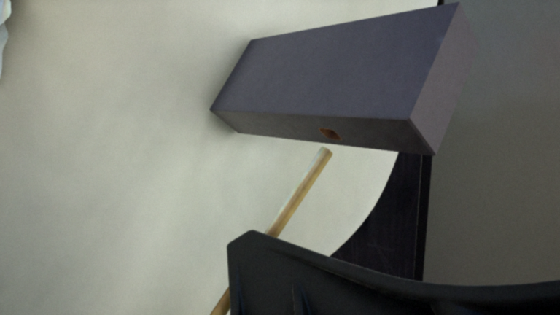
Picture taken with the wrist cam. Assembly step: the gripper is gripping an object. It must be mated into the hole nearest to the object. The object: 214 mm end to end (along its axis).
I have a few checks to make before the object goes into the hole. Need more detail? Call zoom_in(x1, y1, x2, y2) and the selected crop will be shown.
zoom_in(280, 110, 390, 220)
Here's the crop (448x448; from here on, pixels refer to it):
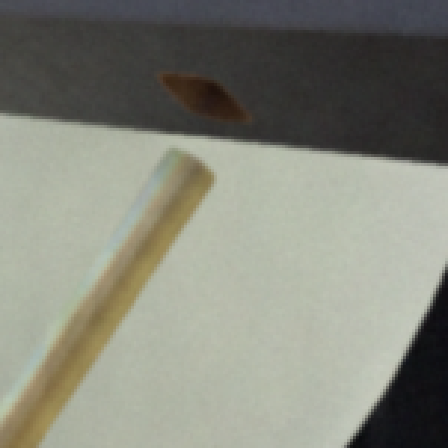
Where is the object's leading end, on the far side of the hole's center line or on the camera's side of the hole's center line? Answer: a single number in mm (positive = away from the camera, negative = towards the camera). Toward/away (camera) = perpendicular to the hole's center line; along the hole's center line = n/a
2
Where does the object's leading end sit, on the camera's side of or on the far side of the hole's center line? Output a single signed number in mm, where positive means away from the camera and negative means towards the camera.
2
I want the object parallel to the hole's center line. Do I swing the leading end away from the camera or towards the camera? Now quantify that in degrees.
5 degrees away
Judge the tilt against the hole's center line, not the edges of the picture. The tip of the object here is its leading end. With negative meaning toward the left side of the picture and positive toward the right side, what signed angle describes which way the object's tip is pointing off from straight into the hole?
+7°
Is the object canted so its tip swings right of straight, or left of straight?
Right
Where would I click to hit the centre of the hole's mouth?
(204, 97)
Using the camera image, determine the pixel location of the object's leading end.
(193, 162)
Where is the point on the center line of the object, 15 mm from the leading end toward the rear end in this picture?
(105, 295)
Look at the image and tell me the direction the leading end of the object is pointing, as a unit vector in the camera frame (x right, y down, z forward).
[0.56, -0.81, 0.16]
